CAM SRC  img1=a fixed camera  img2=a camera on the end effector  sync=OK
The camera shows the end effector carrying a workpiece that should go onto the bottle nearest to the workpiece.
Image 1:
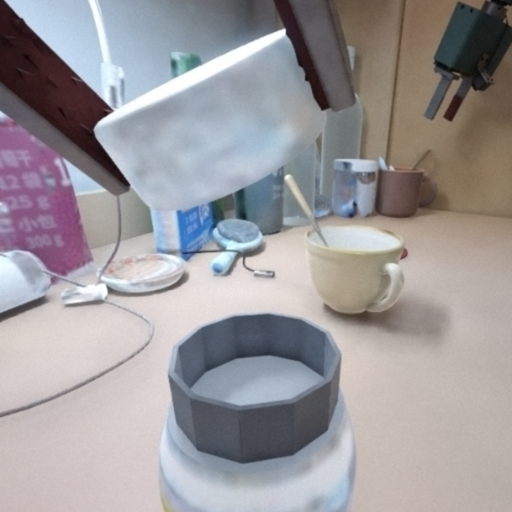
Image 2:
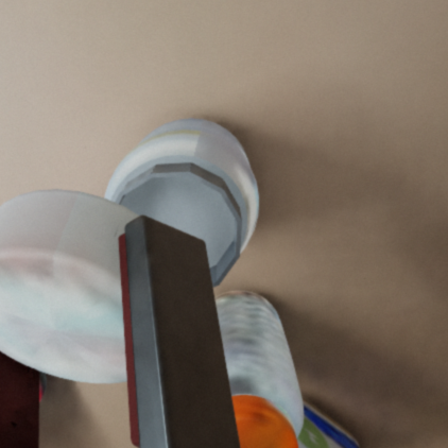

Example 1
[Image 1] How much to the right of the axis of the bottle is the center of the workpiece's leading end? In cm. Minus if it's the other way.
-0.3
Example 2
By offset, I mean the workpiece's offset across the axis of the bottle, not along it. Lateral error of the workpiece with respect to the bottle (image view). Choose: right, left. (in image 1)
Left
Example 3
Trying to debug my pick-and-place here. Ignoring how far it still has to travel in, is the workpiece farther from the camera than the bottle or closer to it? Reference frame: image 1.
Farther
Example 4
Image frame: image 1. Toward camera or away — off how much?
20 mm away from the camera.
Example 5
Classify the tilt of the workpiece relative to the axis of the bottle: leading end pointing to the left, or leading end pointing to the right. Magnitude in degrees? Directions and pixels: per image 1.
25° right
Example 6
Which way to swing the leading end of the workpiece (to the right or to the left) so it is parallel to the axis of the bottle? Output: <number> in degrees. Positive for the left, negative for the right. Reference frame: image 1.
+25
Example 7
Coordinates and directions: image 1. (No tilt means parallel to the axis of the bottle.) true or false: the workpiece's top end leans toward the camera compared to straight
true
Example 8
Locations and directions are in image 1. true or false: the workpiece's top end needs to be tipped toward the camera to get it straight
false
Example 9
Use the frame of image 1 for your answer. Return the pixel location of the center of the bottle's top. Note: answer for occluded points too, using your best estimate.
[256, 350]
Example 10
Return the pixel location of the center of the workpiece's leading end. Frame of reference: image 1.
[235, 157]
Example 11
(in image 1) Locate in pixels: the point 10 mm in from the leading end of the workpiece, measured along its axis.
[215, 118]
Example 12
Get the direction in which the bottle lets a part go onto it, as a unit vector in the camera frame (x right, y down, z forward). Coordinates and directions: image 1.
[-0.03, 0.90, 0.43]
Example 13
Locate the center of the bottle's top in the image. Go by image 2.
[169, 239]
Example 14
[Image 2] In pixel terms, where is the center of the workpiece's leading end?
[78, 266]
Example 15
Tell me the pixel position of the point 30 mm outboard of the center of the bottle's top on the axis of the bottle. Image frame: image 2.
[160, 273]
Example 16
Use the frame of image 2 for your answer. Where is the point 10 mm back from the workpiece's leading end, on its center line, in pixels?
[68, 296]
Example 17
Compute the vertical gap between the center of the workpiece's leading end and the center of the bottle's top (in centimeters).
4.7
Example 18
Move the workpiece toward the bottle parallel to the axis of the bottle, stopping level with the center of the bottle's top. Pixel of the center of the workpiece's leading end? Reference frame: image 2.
[113, 215]
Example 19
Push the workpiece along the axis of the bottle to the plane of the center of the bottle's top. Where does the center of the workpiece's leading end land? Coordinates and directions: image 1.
[244, 315]
